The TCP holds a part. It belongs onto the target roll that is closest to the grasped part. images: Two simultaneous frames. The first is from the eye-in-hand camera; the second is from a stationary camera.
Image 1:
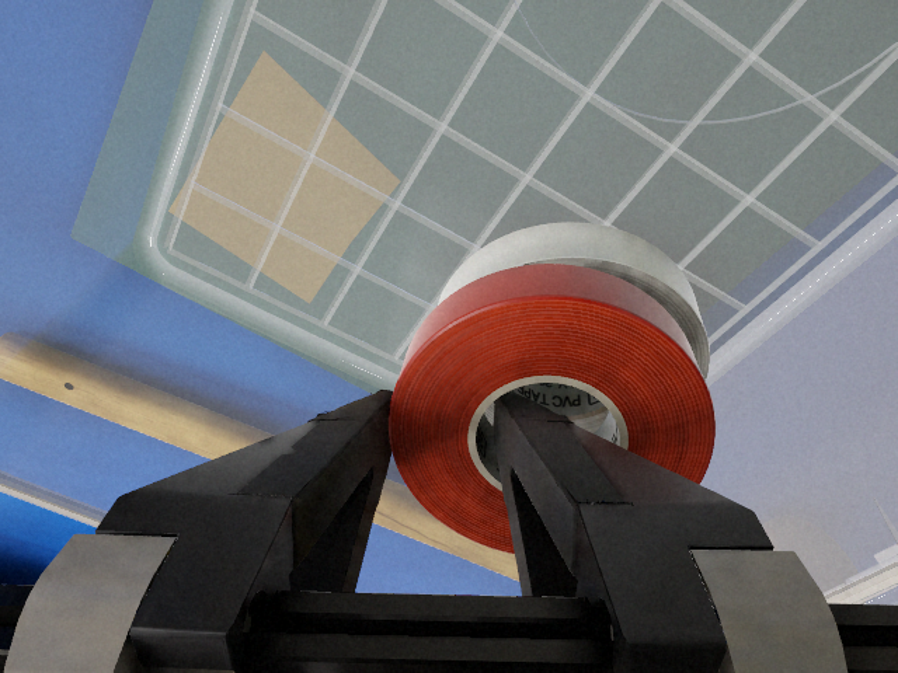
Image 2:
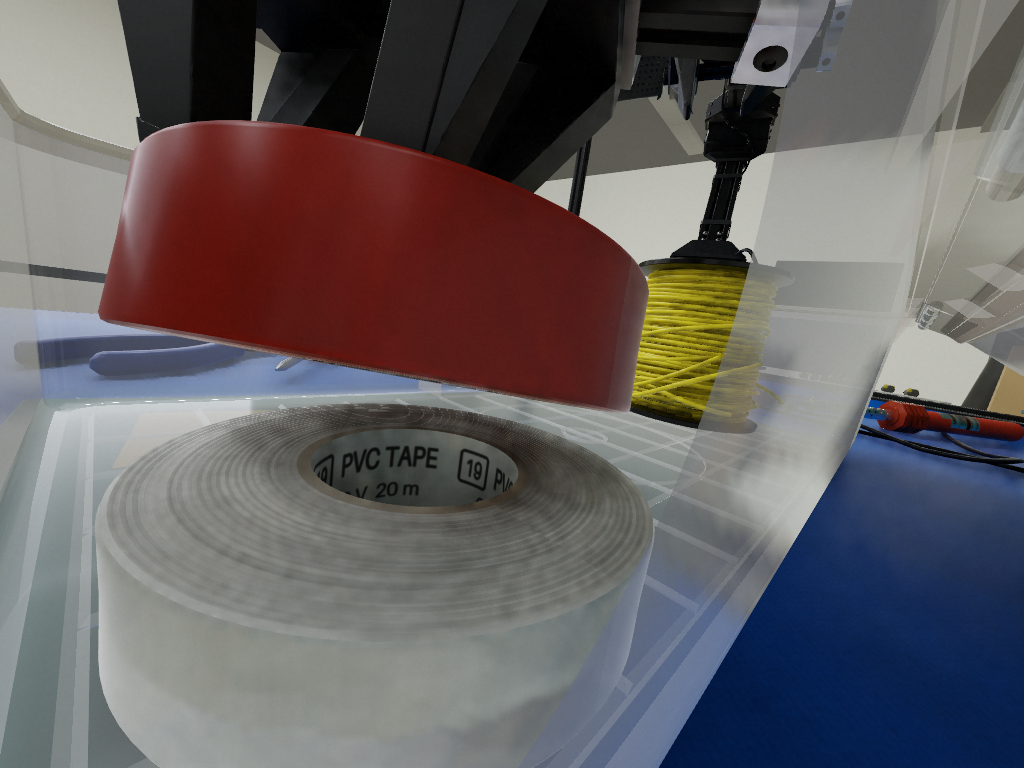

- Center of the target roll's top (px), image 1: (564, 374)
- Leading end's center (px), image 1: (545, 398)
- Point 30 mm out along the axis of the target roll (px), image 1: (569, 463)
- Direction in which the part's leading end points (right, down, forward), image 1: [0.11, -0.47, 0.87]
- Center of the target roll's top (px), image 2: (420, 458)
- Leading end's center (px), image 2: (406, 377)
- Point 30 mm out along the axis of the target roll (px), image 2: (442, 270)
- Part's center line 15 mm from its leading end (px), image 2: (422, 289)
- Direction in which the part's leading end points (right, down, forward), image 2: [-0.17, 0.98, -0.03]
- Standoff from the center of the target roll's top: 12.3 mm
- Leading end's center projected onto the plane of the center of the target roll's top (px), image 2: (399, 446)
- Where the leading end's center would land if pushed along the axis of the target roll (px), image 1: (544, 365)

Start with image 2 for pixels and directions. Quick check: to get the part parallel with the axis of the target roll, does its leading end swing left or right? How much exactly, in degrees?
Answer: Right, 4°

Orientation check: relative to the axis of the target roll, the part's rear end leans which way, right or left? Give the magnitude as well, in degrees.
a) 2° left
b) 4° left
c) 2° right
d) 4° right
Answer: d

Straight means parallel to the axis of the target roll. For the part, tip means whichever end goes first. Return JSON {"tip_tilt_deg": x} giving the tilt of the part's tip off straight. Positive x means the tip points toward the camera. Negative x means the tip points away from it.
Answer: {"tip_tilt_deg": 11}

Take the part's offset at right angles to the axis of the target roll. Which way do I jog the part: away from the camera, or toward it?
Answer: toward

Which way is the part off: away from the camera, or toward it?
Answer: away

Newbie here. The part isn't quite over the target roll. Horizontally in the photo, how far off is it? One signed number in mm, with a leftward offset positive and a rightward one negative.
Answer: +3.7 mm

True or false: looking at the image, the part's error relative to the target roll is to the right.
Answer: False
